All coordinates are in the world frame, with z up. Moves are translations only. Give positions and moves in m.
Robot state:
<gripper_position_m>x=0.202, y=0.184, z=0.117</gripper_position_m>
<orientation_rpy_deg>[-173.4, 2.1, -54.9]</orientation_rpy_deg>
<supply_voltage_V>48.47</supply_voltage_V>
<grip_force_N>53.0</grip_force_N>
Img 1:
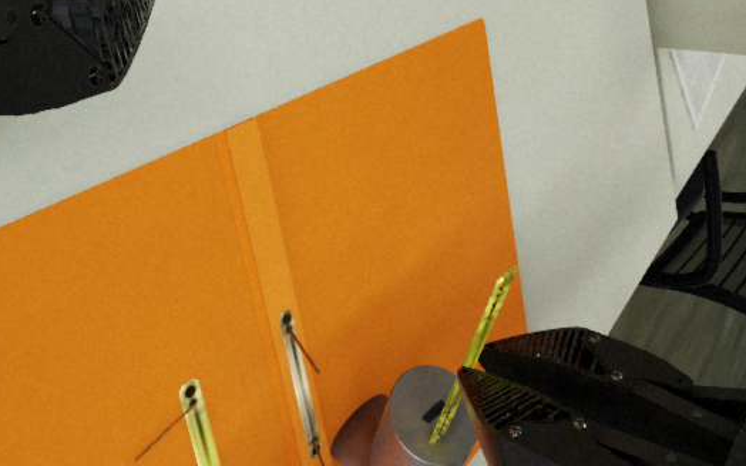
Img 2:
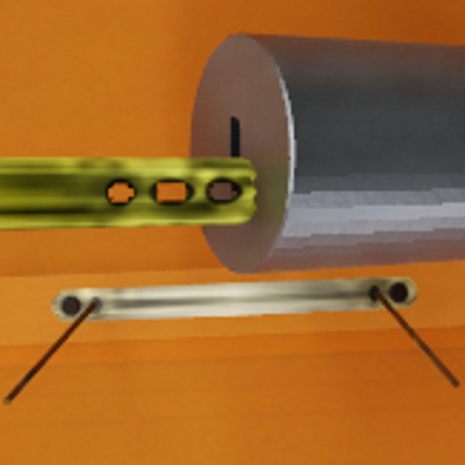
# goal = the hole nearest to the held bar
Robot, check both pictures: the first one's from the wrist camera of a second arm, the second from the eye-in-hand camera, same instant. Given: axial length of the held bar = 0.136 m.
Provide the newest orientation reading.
[-173.4, 2.1, -54.9]
